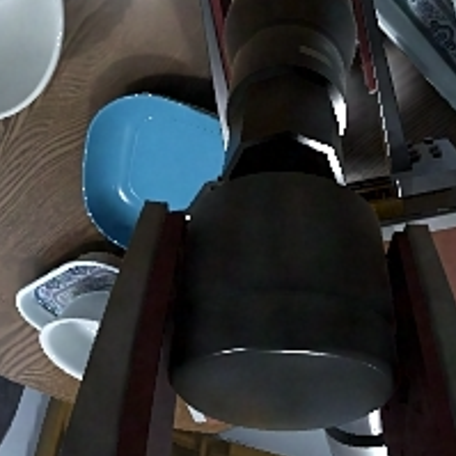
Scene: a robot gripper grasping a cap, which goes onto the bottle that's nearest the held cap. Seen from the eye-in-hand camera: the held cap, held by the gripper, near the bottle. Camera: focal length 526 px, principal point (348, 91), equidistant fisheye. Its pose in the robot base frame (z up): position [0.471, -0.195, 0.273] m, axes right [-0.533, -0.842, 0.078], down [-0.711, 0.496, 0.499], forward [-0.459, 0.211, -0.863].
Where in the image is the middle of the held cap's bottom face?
(284, 241)
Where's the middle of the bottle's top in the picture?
(283, 181)
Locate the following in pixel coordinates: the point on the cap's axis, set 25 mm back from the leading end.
(284, 385)
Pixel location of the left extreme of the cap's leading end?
(187, 237)
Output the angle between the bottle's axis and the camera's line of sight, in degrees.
40°
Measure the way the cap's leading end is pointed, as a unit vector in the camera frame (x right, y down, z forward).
[-0.08, -0.57, 0.82]
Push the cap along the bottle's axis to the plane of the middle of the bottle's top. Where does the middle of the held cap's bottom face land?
(286, 149)
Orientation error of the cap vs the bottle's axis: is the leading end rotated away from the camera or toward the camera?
Toward
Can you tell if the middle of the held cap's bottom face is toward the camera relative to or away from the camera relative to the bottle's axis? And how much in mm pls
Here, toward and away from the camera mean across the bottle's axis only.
Toward, 8.3 mm
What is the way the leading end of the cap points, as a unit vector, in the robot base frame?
[0.07, -0.04, -1.00]
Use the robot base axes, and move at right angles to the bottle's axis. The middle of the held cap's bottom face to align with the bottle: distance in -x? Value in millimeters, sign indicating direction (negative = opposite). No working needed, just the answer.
6.3
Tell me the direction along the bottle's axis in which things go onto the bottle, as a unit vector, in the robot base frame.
[0.00, 0.00, -1.00]
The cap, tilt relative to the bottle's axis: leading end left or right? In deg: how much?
0°
